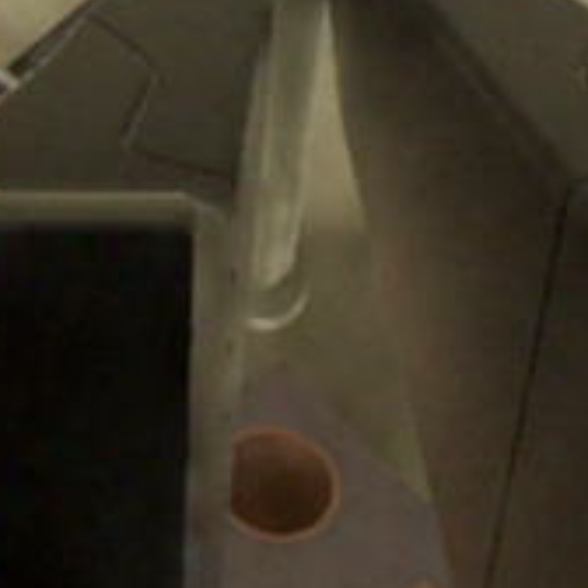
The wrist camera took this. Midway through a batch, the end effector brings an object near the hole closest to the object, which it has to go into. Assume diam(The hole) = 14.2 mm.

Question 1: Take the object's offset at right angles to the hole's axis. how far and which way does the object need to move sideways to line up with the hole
5 mm right
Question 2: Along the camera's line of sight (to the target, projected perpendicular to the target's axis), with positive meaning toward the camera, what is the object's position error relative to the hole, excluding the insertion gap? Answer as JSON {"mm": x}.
{"mm": -2}
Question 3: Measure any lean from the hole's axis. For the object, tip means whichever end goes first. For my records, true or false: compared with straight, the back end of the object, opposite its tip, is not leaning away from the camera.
True
